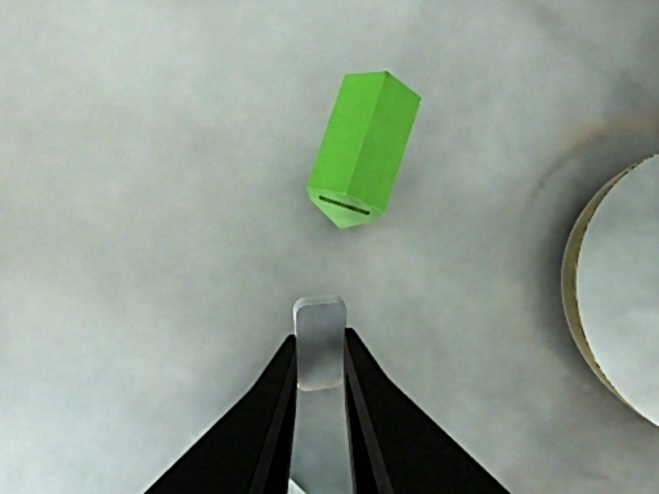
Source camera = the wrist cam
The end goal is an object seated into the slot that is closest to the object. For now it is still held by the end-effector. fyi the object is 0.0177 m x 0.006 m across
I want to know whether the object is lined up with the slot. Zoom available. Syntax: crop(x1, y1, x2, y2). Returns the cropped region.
crop(150, 160, 440, 450)
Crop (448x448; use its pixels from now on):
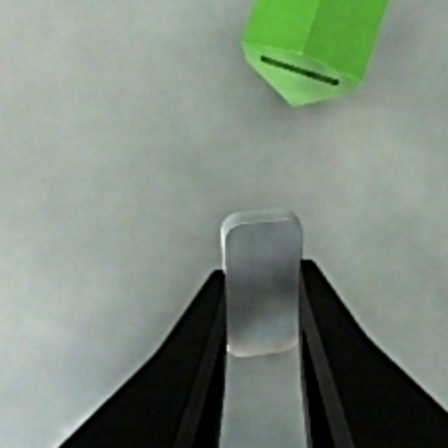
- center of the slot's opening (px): (299, 70)
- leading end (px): (262, 214)
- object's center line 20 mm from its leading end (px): (262, 291)
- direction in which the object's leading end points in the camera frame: [0.01, -0.95, -0.32]
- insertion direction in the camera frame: [0.32, -0.95, 0.06]
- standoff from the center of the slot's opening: 33.0 mm
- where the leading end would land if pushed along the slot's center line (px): (308, 73)
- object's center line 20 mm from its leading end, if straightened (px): (232, 302)
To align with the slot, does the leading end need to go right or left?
left
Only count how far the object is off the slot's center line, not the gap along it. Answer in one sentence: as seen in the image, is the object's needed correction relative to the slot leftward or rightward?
Its needed correction is leftward.
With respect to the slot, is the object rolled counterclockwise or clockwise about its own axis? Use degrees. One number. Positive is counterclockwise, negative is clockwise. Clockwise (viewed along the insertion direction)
-16
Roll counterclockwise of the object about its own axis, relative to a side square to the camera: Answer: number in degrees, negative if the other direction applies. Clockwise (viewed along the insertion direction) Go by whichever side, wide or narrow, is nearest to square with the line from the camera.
-9
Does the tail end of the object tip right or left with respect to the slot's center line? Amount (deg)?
17 degrees right
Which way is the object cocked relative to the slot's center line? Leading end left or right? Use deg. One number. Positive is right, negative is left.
-17
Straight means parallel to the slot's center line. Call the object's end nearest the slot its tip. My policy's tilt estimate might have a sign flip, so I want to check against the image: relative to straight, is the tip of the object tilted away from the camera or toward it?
The tip is tilted toward the camera.
